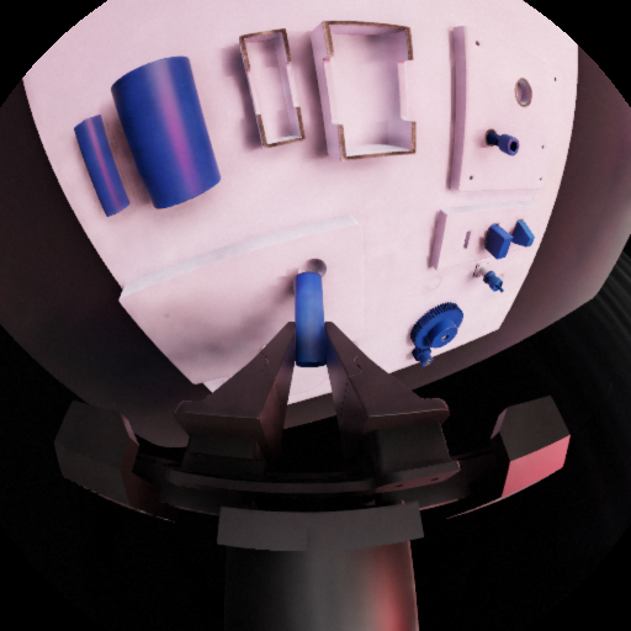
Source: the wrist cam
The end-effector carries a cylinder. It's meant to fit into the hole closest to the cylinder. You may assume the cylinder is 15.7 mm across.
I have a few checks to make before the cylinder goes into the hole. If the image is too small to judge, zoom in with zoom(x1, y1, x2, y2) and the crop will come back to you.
zoom(230, 210, 380, 360)
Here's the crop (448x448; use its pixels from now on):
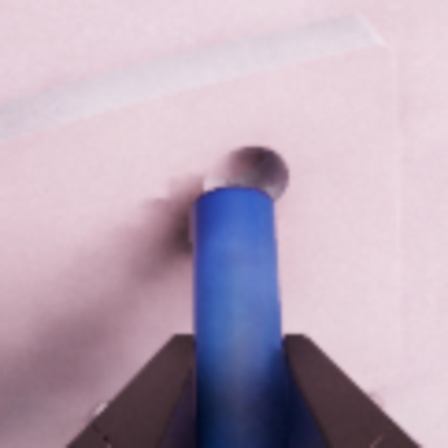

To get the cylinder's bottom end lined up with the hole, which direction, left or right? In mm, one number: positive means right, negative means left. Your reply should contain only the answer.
4

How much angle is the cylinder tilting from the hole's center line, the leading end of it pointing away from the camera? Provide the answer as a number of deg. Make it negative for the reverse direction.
-18

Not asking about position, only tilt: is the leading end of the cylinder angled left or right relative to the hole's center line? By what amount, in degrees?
right, 17 degrees
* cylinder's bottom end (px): (233, 204)
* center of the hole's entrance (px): (247, 182)
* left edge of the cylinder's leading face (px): (193, 210)
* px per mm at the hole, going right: 5.1
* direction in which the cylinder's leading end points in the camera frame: [-0.04, -0.93, 0.37]
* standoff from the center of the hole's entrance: 6 mm
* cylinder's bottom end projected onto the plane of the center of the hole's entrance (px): (226, 186)
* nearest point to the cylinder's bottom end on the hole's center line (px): (254, 200)
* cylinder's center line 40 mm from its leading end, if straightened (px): (294, 361)
